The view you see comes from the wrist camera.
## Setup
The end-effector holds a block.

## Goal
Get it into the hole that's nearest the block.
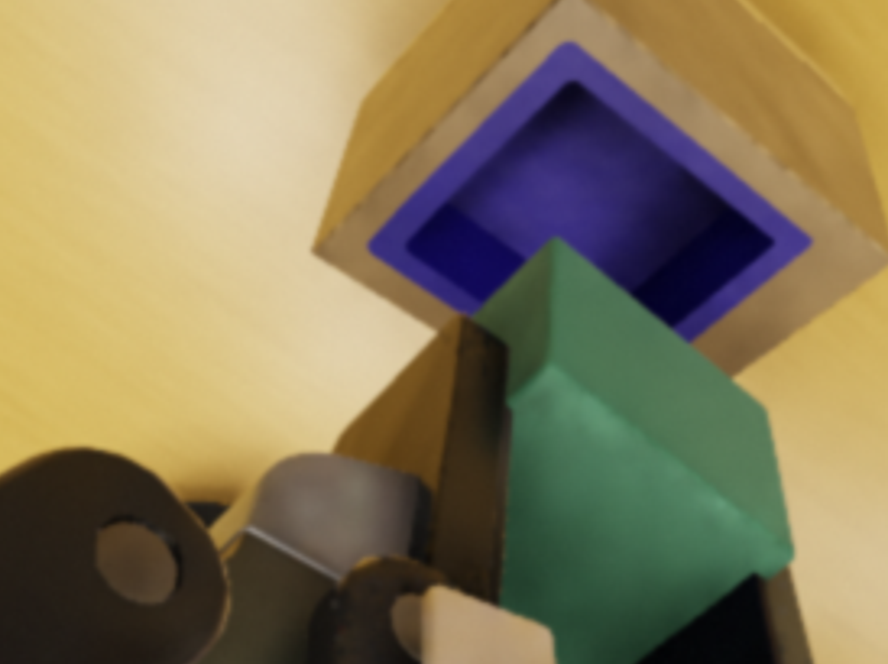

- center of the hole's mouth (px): (589, 247)
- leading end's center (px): (570, 413)
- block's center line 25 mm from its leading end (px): (574, 561)
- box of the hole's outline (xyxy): [397, 76, 782, 383]
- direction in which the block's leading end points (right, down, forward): [-0.05, -0.50, 0.86]
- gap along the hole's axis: 27.8 mm
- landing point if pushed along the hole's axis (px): (578, 265)
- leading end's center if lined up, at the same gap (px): (583, 394)
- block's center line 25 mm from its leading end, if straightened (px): (561, 592)
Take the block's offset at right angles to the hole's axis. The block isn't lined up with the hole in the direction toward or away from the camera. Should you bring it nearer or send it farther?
Nearer
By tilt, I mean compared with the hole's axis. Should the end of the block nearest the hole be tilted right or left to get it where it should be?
right
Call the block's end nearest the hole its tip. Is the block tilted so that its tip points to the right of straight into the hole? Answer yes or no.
no
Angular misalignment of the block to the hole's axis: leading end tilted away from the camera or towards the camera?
away
